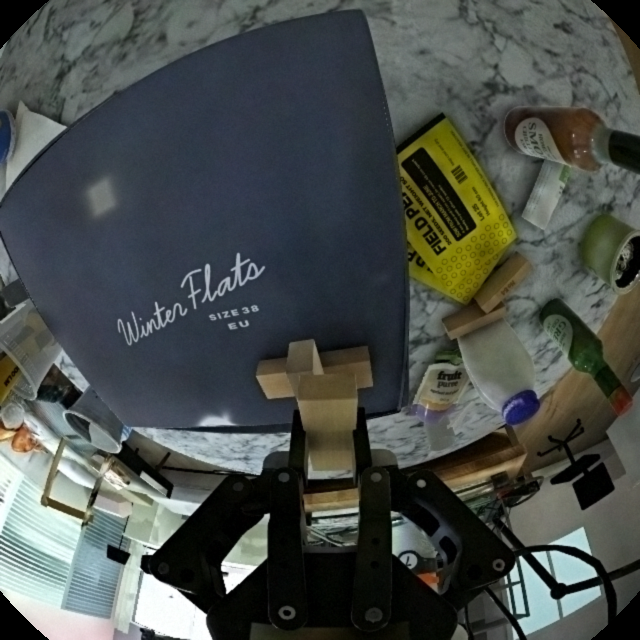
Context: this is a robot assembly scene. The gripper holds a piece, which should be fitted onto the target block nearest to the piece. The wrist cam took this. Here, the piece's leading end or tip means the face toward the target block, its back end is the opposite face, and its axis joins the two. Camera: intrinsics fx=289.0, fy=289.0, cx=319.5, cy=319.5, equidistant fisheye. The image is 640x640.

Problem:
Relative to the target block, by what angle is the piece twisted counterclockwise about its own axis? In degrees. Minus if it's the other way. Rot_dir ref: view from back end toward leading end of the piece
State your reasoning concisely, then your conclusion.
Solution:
Across its leading end, its midline runs from [307, 420] to [353, 418]
Matched to the target block, that would run from [307, 422] to [353, 416]
So it's rolled about 8° clockwise
So: -8
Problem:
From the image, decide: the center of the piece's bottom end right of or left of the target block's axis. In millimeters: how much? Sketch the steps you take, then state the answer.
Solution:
Leading end at [330, 419], target block at [314, 413]
Gap along the axis ≈ 12.5 mm
Pushed straight on, it lands at [330, 401]
Its miss has a component of 15.3 px right
Scale that way ≈ 1.71 px/mm
Offset = 15.3 / 1.71 = 8.9 mm
So: right, 8.9 mm
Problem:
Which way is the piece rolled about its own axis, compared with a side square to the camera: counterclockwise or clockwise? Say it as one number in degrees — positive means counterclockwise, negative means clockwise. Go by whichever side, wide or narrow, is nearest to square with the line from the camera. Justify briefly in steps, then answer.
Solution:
Across its leading end, its midline runs from [307, 420] to [353, 418]
Square to the camera, that would run from [307, 419] to [353, 419]
So it's rolled about 2° counterclockwise
So: +2
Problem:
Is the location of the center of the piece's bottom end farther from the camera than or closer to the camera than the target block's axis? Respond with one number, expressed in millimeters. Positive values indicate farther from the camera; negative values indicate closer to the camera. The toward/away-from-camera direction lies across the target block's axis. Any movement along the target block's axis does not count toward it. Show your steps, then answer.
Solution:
Leading end at [330, 419], target block at [314, 413]
Gap along the axis ≈ 12.5 mm
Pushed straight on, it lands at [330, 401]
Its miss has a component of 12.0 px closer to the camera
Scale that way ≈ 1.0 px/mm
Offset = 12.0 / 1.0 = 12.0 mm
So: -12.0
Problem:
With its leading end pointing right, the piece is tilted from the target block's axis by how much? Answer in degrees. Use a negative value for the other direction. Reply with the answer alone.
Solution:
0
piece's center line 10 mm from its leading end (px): [330, 435]
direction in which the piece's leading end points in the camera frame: [0.01, -0.60, 0.80]
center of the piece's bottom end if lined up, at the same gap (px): [314, 431]
